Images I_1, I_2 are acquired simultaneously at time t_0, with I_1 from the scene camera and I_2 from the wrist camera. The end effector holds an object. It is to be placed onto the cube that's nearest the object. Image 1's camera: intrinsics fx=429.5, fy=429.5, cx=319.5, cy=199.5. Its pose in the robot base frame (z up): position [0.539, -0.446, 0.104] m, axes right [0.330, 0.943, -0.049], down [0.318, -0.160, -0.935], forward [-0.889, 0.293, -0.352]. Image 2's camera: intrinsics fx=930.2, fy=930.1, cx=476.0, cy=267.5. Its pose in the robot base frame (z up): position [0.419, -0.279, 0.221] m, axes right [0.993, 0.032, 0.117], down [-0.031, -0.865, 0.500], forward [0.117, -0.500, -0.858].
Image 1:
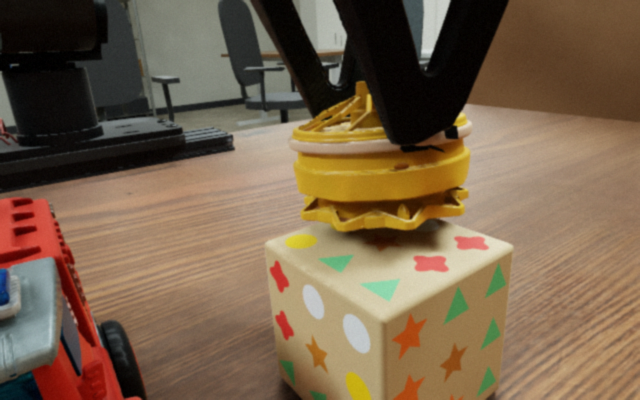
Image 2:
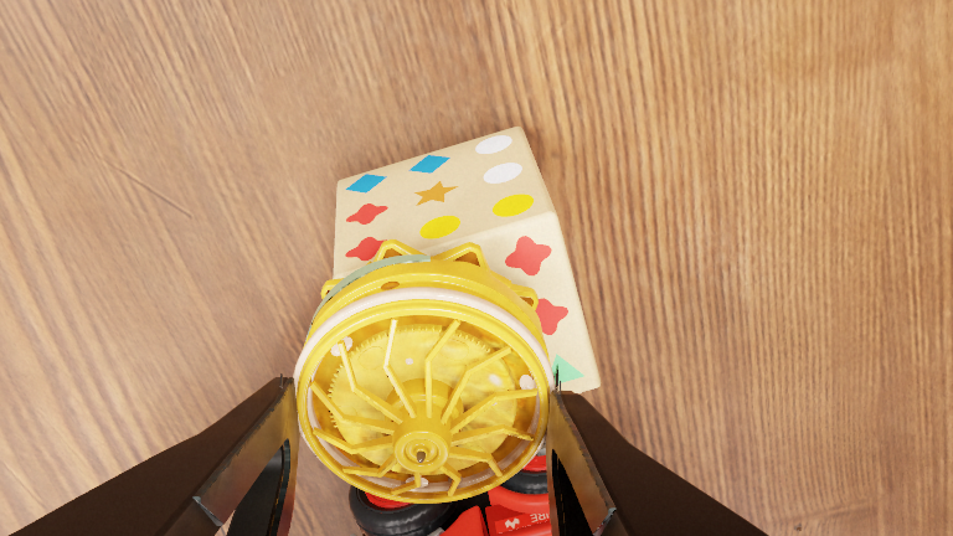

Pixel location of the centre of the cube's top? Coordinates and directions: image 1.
[384, 241]
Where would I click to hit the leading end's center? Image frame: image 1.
[382, 204]
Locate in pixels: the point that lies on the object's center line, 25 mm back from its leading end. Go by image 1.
[377, 120]
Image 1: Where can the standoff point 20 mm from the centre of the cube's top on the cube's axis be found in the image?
[384, 172]
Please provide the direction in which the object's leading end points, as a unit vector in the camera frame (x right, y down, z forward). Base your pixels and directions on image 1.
[0.10, 0.96, 0.26]
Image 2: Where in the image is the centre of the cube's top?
[476, 337]
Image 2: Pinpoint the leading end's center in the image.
[429, 336]
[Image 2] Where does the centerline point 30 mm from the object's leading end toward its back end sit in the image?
[423, 430]
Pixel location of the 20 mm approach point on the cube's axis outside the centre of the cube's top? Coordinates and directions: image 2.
[487, 393]
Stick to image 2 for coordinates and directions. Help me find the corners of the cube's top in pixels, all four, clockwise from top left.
[332, 280], [557, 211], [604, 389], [404, 448]
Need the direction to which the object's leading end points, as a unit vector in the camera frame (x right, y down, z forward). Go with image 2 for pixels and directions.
[-0.01, -0.51, 0.86]
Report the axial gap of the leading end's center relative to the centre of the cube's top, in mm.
6.2 mm
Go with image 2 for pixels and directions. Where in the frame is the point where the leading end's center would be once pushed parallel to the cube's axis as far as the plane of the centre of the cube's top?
[426, 321]
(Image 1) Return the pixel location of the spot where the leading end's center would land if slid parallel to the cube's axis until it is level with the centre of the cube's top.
[382, 223]
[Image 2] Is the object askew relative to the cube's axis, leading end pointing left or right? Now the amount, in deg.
Right, 6 degrees
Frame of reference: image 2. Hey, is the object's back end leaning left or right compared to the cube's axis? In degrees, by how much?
Left, 6 degrees
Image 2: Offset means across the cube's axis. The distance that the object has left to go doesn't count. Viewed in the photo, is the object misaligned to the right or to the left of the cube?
Left
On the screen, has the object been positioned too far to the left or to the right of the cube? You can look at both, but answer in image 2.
It has been positioned too far to the left.
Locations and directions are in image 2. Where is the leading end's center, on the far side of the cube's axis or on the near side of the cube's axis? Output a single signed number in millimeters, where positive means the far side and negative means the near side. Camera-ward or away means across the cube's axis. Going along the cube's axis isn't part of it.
-6.6
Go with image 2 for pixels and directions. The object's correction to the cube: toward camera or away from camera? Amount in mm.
Away from camera, 6.6 mm.
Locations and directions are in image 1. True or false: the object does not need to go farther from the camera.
True
